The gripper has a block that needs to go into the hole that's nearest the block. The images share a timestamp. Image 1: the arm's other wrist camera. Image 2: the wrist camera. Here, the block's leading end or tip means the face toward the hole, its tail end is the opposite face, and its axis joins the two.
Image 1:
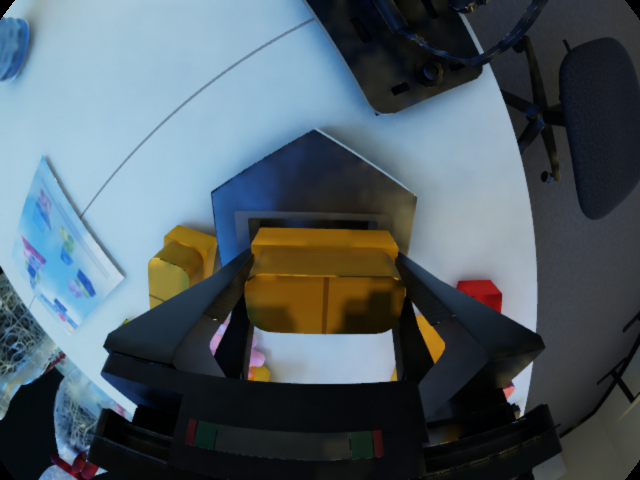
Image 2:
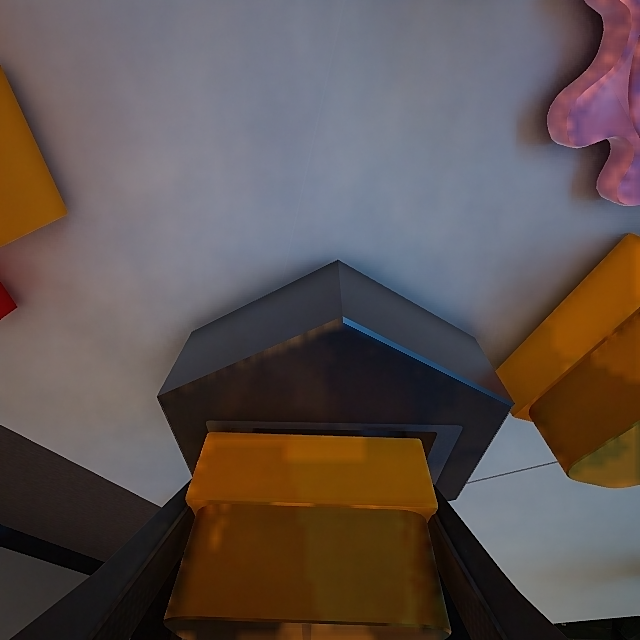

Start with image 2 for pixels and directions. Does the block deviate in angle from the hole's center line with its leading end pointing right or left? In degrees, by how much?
1 degree right
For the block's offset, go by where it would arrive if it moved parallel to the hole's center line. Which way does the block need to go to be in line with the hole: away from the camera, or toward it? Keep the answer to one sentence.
It needs to go away from the camera.
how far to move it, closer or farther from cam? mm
farther, 3.1 mm
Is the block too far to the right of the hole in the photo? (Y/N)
N
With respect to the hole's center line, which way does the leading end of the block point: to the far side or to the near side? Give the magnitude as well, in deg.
0 degrees
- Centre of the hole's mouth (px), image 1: [311, 248]
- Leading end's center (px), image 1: [323, 257]
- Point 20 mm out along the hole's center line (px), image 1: [310, 269]
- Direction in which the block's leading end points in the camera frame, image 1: [0.00, -0.42, 0.91]
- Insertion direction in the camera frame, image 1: [0.01, -0.42, 0.91]
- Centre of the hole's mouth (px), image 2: [331, 458]
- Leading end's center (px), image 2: [313, 462]
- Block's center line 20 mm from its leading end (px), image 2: [310, 534]
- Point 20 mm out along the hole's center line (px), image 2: [333, 525]
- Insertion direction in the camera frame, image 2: [0.01, -0.60, 0.80]
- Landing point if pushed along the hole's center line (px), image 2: [314, 452]
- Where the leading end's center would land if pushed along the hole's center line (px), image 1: [323, 254]
